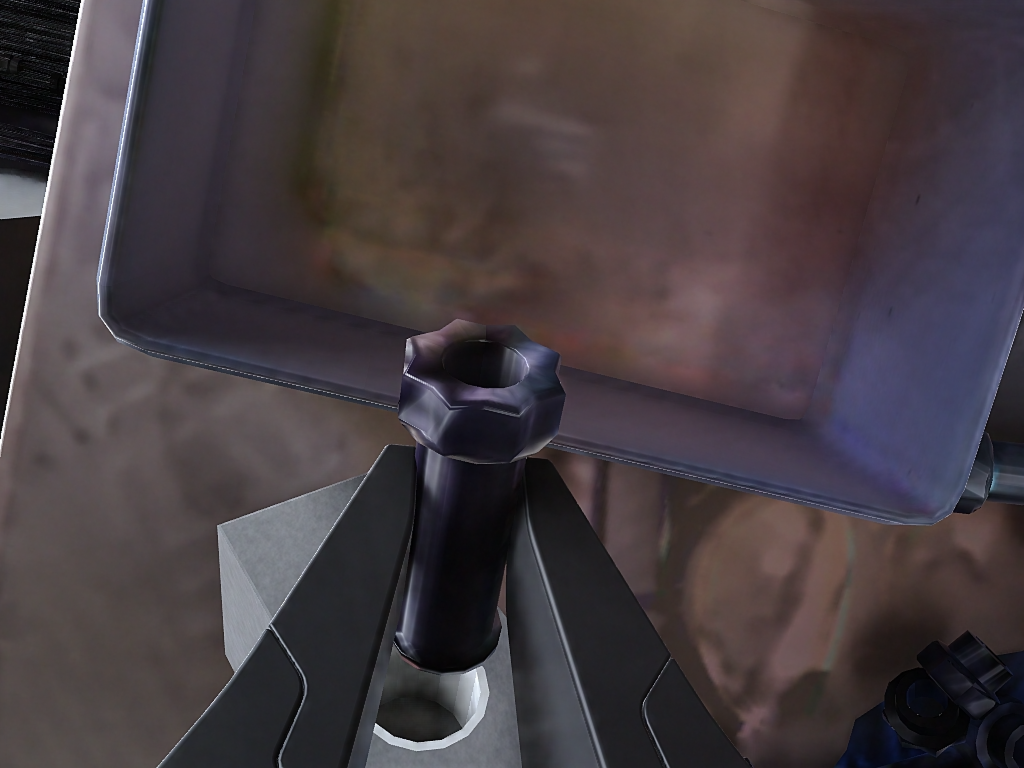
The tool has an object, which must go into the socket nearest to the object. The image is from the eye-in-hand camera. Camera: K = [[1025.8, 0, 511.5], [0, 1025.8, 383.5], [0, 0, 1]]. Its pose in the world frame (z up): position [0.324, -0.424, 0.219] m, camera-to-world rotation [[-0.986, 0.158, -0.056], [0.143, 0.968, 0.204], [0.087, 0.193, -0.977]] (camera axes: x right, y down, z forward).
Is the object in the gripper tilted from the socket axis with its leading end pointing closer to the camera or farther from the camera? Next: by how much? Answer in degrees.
Closer, 6°
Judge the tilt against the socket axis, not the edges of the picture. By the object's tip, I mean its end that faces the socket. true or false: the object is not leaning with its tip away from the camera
true
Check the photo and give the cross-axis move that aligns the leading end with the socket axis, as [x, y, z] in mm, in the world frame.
[1.2, -1.7, -2.3]
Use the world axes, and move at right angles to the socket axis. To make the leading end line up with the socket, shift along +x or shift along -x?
+x
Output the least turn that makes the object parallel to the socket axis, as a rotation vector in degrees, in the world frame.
[-6, 1, 0]
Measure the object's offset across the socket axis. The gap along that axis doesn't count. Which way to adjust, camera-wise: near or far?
Far.
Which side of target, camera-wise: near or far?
Near.
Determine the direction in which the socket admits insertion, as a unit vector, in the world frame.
[0.23, 0.83, -0.50]
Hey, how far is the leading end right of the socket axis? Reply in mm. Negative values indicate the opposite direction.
1.9
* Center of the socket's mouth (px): (421,687)
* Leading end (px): (443,631)
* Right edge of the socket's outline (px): (480,696)
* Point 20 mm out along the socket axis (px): (433,608)
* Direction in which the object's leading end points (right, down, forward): [-0.14, 0.81, 0.57]
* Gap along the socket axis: 18.4 mm
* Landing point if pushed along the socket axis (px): (431,703)
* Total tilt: 6°
